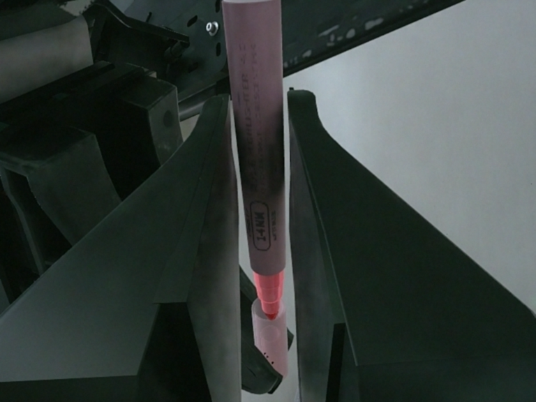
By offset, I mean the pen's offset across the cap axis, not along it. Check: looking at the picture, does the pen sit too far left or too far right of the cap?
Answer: Too far right
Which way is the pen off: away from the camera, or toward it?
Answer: toward
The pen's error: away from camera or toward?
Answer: Toward the camera.
